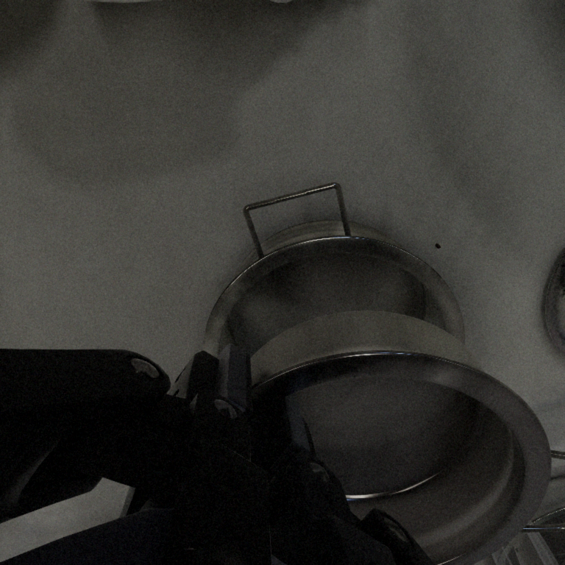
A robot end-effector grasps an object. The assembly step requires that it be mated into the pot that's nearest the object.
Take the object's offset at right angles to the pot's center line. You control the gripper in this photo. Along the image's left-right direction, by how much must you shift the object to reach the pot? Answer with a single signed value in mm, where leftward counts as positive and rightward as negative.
+4 mm
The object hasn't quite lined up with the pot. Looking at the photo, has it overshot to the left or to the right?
It has overshot to the right.
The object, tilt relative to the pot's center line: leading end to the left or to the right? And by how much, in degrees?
Right, 3°
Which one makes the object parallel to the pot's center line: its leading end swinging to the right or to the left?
Left
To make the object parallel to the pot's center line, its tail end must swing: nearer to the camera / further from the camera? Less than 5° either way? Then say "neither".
neither
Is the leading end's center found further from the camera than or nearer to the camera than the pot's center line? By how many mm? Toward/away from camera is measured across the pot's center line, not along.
Further, 4 mm
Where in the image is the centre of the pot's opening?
(333, 358)
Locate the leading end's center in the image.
(357, 414)
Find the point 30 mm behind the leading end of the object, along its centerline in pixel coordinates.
(368, 492)
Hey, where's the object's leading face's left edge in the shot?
(234, 430)
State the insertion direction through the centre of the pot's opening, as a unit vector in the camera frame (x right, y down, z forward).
[-0.02, -0.46, 0.89]
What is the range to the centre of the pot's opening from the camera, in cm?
19.0 cm
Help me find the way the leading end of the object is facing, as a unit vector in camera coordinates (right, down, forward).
[0.02, -0.50, 0.86]
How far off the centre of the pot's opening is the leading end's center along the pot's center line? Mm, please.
27 mm
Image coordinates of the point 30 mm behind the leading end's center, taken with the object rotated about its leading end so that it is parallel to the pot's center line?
(373, 488)
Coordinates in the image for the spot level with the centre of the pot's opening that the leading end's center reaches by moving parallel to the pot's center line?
(346, 365)
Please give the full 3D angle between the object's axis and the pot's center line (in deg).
3°
